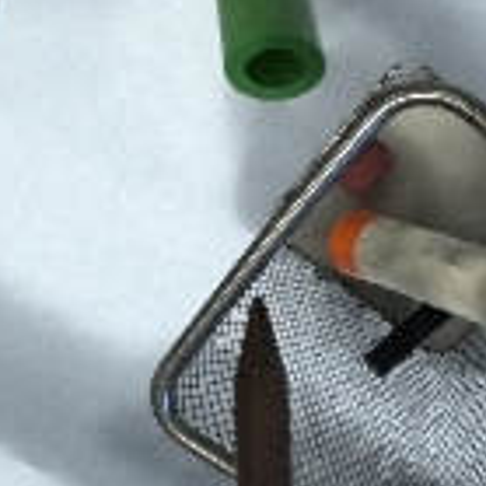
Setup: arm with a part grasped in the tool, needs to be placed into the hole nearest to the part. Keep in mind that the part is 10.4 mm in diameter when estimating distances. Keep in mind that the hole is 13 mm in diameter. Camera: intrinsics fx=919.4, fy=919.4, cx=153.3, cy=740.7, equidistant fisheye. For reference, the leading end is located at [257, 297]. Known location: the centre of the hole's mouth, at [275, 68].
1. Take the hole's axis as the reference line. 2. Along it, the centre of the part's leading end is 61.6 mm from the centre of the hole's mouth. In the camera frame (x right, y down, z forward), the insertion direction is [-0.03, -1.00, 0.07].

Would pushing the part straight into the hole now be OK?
No. Swing the part's rear end 2.2° right and 12.0° closer to the camera, pivoting on its leading end. Shift the part 8.8 mm right. Then guide it straight in.
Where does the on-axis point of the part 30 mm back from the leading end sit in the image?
[263, 451]
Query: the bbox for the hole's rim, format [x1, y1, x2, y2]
[245, 48, 305, 88]
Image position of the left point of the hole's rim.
[245, 71]
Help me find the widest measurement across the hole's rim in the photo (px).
60 px
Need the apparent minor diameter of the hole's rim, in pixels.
39 px
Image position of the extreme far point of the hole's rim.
[277, 88]
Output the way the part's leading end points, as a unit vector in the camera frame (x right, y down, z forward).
[-0.03, -0.99, -0.14]
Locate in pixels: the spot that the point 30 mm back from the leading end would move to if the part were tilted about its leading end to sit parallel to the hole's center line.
[268, 441]
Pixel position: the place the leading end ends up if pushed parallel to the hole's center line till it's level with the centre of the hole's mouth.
[234, 72]
